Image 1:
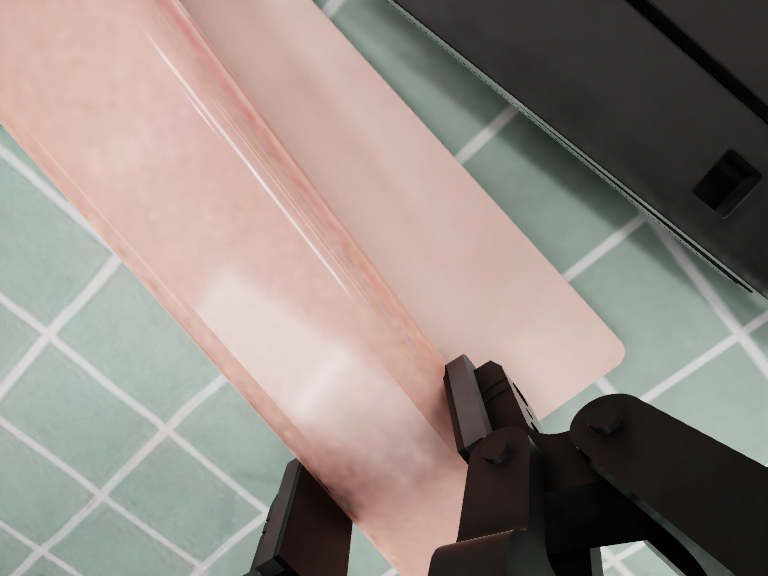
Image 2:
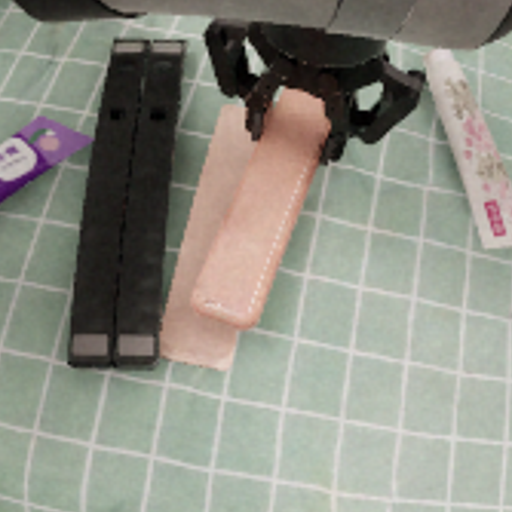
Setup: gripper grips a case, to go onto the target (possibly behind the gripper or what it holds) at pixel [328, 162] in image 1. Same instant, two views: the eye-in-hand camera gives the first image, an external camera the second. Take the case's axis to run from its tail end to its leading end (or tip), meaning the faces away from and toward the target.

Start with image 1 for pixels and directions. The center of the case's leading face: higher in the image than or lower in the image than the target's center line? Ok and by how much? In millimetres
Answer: lower, 33 mm
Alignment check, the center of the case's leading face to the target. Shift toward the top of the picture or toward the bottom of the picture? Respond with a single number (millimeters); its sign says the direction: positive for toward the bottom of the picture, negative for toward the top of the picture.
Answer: -33
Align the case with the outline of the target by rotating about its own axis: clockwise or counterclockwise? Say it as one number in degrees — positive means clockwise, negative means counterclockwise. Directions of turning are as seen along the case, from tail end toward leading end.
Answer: -9
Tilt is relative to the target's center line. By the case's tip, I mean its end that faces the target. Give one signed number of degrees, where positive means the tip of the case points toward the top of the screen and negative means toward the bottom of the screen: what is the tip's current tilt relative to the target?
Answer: -2
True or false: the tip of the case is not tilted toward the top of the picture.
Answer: True
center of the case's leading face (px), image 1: [296, 300]
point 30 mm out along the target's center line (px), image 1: [309, 176]
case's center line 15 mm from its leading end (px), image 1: [283, 321]
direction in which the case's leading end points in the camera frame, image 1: [0.02, -0.31, 0.95]
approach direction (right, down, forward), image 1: [0.03, -0.33, 0.94]
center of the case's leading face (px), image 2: [271, 197]
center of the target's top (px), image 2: [223, 223]
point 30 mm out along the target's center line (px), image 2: [225, 202]
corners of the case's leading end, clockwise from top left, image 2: [288, 85], [343, 104], [253, 336], [186, 313]
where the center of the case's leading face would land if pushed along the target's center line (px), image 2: [268, 208]
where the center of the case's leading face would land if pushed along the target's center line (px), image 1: [307, 279]
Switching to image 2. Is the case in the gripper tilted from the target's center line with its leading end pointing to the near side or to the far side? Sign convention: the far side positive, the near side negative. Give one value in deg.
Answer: +1
